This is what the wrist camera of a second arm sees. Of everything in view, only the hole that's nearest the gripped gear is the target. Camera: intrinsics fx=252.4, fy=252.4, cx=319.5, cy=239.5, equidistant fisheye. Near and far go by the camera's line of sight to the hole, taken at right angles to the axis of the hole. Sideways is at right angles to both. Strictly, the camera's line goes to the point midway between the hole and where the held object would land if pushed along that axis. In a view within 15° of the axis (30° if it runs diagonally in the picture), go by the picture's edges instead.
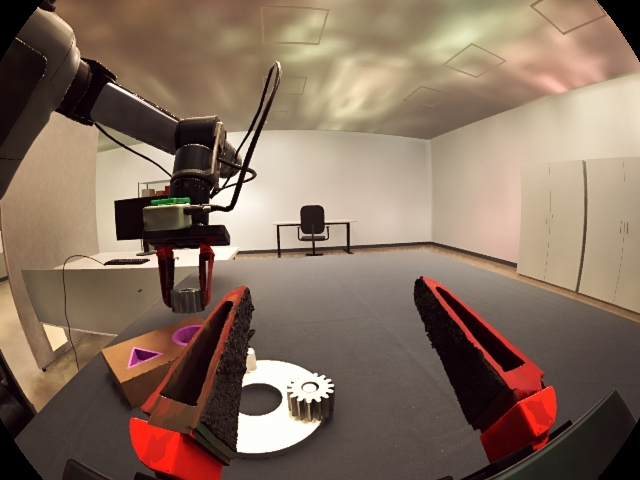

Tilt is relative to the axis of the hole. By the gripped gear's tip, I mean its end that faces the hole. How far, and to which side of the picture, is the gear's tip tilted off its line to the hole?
4.8° to the left
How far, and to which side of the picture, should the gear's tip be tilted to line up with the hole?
4.8° to the right
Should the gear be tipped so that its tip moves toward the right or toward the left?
Its tip should move toward the right.
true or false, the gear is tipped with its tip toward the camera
true
